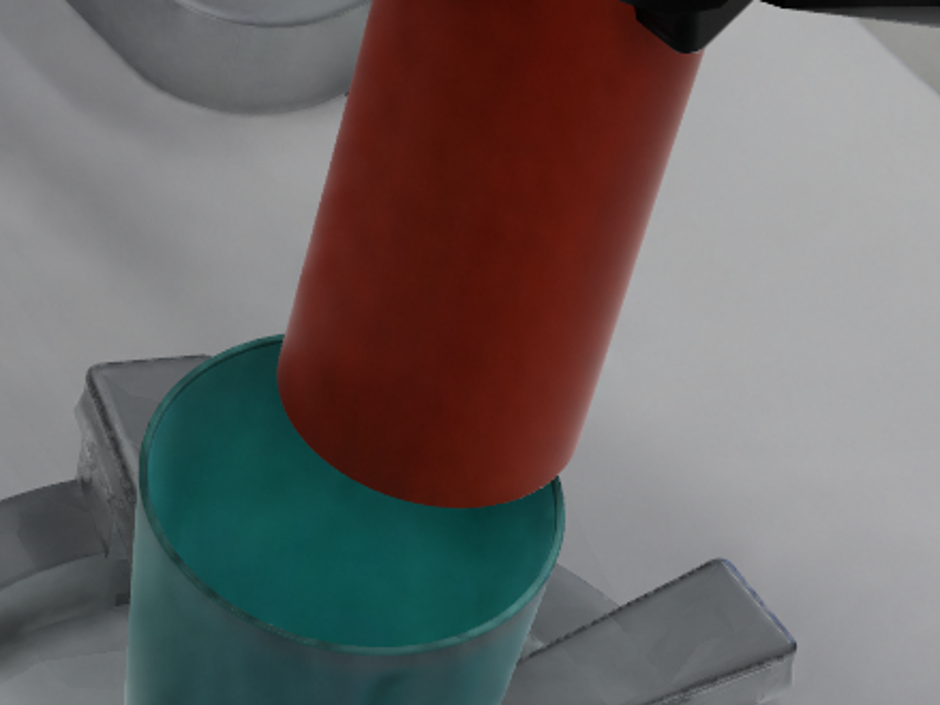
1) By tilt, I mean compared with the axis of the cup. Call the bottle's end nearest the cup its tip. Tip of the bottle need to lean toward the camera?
No

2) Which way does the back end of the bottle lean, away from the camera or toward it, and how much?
Away from the camera, 4 degrees.

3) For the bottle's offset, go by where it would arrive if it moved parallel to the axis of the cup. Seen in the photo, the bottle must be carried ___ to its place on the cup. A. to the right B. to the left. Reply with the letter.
B

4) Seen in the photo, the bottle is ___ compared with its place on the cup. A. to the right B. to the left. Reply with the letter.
A

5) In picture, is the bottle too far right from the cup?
Yes

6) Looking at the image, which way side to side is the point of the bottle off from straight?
Left

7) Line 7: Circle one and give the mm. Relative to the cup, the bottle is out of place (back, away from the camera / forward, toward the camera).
Back, away from the camera, 11.0 mm

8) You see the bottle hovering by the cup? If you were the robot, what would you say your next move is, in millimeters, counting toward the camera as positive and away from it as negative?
+11.0 mm

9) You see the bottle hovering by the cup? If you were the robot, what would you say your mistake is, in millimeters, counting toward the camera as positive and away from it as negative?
-11.0 mm
